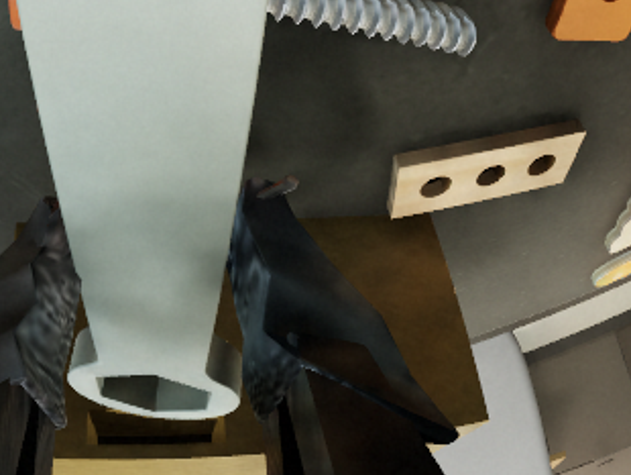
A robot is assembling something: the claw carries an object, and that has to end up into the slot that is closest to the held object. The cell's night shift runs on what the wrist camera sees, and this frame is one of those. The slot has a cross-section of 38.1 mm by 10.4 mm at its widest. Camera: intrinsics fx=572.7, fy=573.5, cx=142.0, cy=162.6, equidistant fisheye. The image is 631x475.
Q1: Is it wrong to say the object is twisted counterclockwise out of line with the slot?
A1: Yes
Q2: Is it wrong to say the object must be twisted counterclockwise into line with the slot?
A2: No
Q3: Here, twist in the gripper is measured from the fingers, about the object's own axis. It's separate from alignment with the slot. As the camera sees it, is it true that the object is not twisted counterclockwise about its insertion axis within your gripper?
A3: Yes
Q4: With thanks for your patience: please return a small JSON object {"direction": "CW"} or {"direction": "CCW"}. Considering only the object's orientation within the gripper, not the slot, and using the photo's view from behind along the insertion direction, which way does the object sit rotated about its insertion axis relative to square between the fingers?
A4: {"direction": "CW"}
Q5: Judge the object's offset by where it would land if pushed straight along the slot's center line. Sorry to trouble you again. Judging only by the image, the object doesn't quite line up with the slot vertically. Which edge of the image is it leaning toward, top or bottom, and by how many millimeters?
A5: Top, 2 mm
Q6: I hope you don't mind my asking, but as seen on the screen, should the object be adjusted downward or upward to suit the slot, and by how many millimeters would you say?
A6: Downward, 2 mm
